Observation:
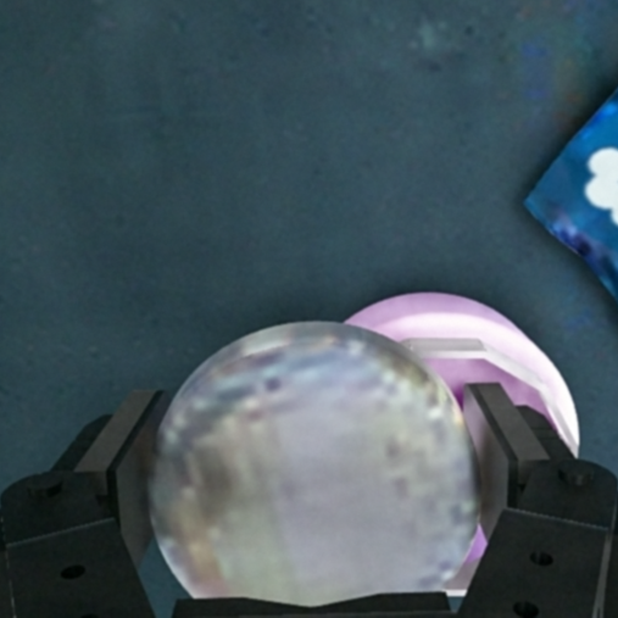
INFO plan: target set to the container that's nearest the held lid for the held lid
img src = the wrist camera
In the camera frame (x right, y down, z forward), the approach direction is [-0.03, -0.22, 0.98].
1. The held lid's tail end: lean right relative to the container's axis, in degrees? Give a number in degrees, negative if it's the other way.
-0.1

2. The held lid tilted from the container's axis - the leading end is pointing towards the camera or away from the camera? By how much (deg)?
0.4 degrees towards

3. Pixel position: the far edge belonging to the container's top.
(459, 597)

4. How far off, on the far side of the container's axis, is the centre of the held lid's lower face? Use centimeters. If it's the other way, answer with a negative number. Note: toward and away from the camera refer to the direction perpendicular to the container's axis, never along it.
-0.8

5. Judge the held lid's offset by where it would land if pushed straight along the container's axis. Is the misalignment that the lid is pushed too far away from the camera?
No

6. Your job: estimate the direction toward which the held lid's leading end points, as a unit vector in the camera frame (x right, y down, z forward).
[-0.03, -0.23, 0.97]

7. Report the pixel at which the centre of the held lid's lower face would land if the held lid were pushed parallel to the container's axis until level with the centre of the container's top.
(316, 462)

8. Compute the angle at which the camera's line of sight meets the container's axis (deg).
30.0

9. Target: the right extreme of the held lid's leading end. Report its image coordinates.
(474, 448)

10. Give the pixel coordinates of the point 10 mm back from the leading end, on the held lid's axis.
(315, 501)

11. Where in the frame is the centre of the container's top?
(442, 479)

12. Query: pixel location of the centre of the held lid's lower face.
(315, 473)

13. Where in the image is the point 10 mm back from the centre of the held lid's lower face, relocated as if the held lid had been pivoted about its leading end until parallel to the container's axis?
(315, 501)

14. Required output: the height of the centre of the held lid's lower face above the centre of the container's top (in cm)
0.4
